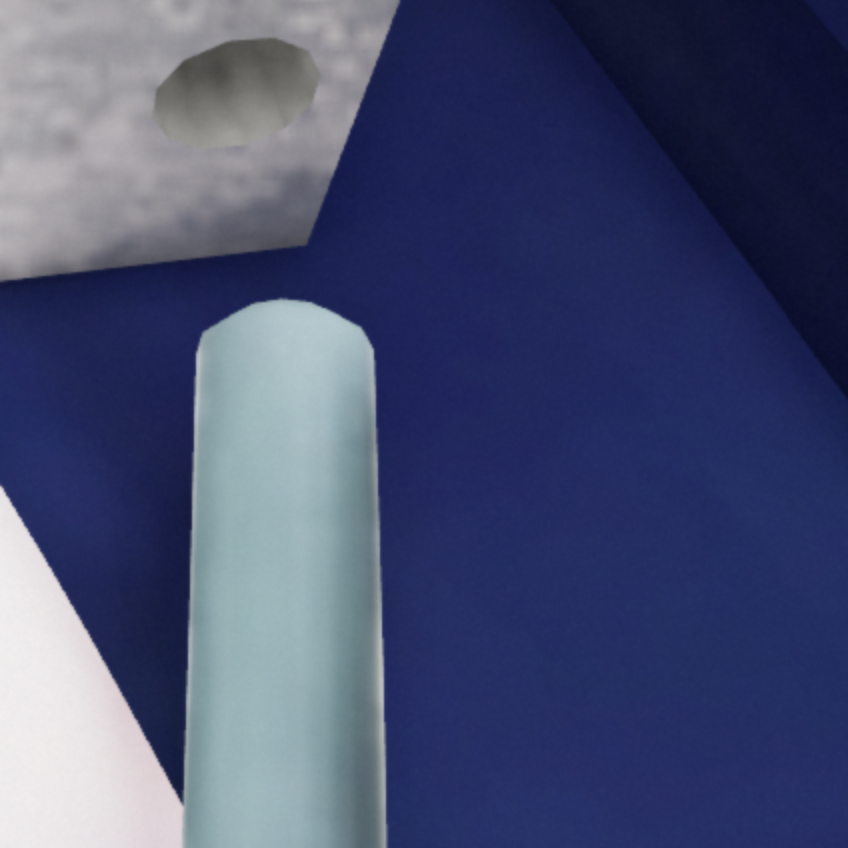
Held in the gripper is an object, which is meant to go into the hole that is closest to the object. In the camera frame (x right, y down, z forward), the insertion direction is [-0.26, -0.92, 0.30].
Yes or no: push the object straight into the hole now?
No. Swing the object's tail end 14.6 degrees right and 5.6 degrees to the far side, pivoting on its leading end. Move the object 2 mm right. Then guide it straight in.
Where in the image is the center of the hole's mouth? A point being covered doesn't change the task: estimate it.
[236, 96]
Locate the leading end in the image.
[286, 328]
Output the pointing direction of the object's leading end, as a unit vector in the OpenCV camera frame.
[0.00, -0.93, 0.38]
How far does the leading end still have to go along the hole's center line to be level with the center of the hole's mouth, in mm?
28 mm
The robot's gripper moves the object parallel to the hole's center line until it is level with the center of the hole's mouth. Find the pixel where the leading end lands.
[219, 99]
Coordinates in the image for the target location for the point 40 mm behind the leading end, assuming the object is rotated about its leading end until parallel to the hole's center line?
[395, 704]
